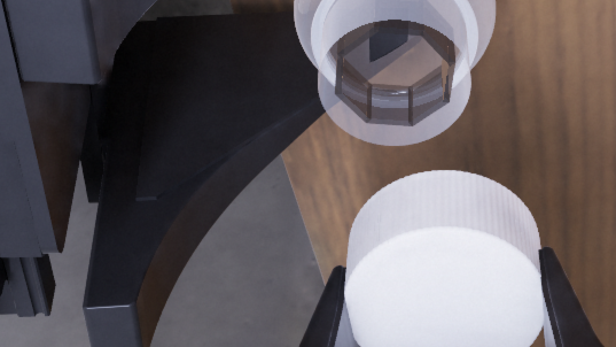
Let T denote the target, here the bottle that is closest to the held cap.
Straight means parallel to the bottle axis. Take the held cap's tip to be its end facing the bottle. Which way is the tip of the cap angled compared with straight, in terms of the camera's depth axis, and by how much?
Away from the camera, 7.0°

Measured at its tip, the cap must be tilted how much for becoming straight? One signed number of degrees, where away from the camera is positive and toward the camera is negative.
-7.0°

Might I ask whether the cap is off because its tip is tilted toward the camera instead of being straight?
No

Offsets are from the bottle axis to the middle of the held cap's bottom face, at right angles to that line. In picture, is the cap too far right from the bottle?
Yes

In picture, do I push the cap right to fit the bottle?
No

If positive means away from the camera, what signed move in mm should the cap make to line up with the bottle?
-15 mm

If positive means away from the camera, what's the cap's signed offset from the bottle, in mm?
+15 mm
